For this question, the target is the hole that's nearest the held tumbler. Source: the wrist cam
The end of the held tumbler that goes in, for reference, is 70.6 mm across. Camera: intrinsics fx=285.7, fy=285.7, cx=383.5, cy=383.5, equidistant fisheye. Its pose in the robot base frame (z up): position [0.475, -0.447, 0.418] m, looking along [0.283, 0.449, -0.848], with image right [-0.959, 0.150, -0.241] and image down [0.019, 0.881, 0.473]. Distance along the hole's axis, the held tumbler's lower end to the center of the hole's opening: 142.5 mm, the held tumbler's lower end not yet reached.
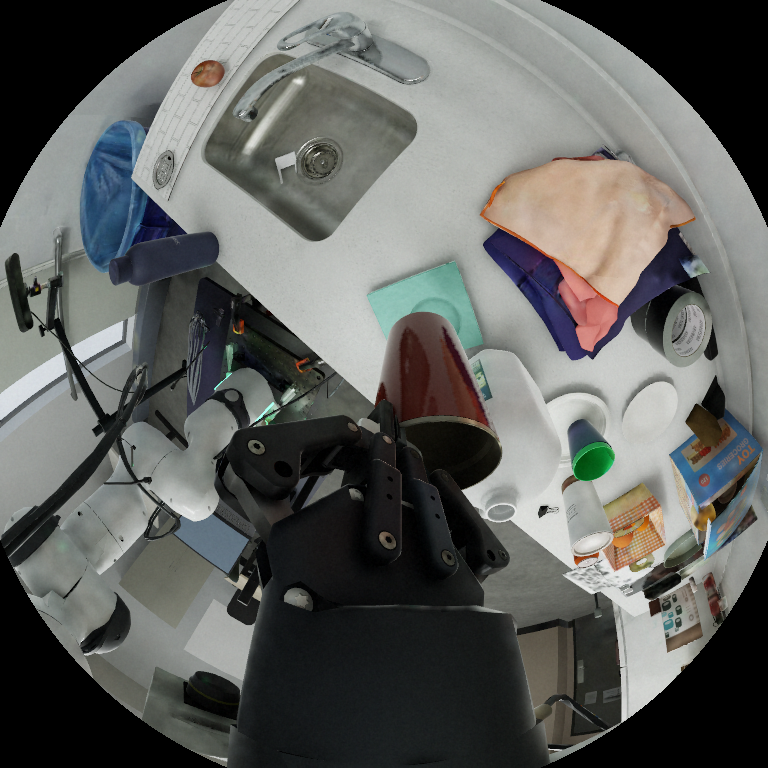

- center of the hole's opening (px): [434, 322]
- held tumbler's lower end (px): [422, 341]
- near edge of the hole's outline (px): [442, 298]
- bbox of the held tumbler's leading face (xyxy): [387, 310, 456, 368]
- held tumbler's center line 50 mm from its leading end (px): [425, 374]
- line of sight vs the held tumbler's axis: 33°
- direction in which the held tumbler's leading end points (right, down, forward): [0.05, -0.66, 0.75]
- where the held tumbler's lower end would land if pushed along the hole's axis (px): [433, 308]
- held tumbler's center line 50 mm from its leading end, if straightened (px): [415, 362]

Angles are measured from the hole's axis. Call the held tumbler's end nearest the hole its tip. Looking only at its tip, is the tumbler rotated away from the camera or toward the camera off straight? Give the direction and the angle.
Toward the camera, 10°

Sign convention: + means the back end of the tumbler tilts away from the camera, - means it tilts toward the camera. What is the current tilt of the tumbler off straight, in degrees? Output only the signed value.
+10

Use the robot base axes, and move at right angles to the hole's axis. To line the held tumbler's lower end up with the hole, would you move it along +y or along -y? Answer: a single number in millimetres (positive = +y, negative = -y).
21.6

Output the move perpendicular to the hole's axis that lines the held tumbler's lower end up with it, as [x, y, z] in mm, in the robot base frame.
[1.0, 21.6, 0.0]

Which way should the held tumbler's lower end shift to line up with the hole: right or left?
right

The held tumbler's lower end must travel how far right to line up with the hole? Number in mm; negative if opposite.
7.2

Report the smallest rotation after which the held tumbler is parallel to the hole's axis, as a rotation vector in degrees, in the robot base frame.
[14, 9, 0]

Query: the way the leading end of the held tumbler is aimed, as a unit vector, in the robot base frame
[0.16, -0.24, -0.96]

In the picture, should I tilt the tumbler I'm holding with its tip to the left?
No

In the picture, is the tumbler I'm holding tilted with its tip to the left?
Yes

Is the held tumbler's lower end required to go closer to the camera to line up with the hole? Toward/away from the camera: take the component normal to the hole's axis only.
no

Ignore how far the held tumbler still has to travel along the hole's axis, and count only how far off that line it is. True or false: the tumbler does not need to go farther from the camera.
False
